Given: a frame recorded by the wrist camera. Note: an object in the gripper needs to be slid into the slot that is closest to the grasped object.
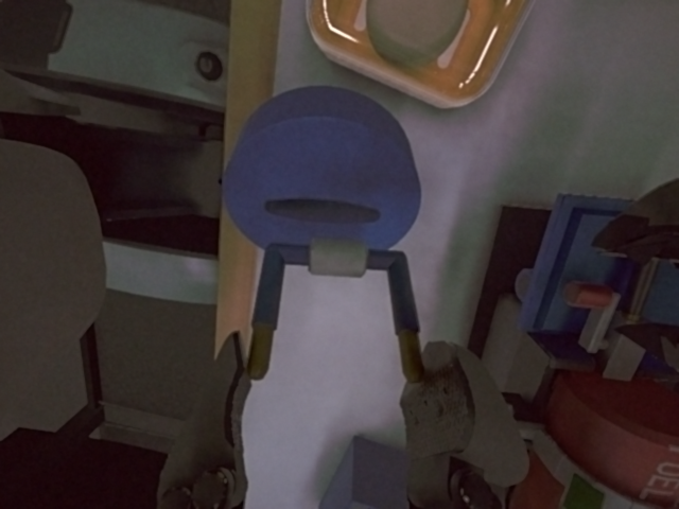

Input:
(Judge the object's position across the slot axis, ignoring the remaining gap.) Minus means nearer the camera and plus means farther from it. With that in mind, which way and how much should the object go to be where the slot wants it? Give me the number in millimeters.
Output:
+12.6 mm

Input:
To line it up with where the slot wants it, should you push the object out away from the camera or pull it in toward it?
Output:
Push out

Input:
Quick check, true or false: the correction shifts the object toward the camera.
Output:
False

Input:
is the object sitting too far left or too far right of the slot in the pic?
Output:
too far right

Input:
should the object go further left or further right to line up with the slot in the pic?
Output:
further left

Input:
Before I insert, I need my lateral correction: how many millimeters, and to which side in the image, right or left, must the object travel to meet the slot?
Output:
8.7 mm, left
